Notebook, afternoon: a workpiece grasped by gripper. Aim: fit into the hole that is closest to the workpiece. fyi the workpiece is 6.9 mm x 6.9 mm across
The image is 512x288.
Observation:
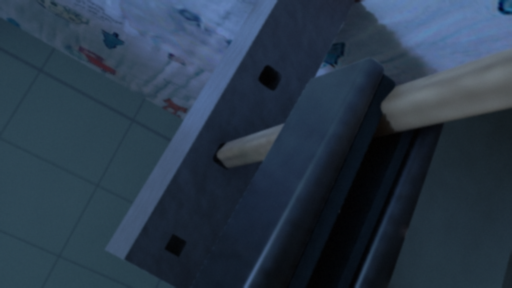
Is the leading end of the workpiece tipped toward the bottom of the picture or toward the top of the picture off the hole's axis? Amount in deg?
Up, 1.0°
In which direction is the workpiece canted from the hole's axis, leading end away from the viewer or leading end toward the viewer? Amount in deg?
Toward, 0.9°
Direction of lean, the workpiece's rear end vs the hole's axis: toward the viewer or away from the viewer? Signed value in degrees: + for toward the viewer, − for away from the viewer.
-0.9
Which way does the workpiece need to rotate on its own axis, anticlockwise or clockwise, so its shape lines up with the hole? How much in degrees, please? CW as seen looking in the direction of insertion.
Anticlockwise, 15.4°
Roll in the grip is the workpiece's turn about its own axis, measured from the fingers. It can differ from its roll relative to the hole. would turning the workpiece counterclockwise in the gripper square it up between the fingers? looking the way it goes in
yes
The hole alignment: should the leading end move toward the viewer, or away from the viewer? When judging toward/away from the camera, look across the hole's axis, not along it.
Away
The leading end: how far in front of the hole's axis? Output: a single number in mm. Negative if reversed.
+4
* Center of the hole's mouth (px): (225, 156)
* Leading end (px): (226, 155)
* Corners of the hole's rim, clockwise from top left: (222, 141), (240, 153), (229, 172), (211, 160)
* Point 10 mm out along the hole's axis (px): (236, 153)
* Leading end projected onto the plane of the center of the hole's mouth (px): (216, 159)
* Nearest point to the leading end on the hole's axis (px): (236, 153)
